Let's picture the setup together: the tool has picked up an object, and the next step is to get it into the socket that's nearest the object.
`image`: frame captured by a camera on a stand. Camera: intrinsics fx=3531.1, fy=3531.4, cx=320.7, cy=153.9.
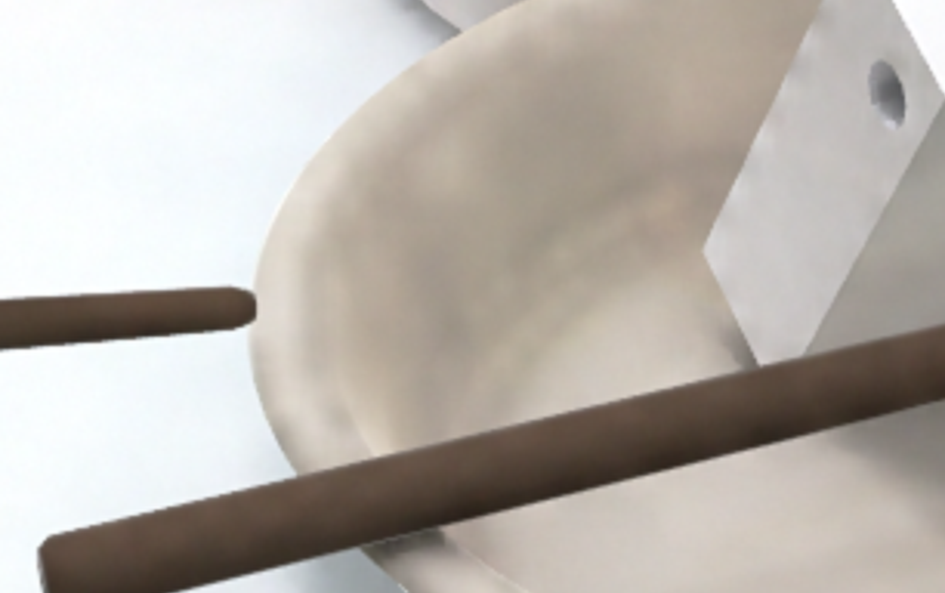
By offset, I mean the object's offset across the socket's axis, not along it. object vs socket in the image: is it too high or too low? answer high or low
low
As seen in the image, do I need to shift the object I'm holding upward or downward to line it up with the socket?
upward
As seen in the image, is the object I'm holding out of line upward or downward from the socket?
downward
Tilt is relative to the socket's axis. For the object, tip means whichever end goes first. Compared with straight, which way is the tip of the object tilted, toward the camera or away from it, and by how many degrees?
Away from the camera, 6.3°
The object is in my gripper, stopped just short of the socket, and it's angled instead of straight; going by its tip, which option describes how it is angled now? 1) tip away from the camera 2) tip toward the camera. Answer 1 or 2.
1
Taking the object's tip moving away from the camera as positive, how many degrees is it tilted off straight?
6.3°
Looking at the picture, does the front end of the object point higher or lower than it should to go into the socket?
lower
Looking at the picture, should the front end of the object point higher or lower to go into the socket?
higher
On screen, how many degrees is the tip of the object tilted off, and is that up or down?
10.0°, down
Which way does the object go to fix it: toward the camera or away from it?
Toward the camera, 3 mm.
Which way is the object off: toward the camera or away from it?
Away from the camera, 3 mm.
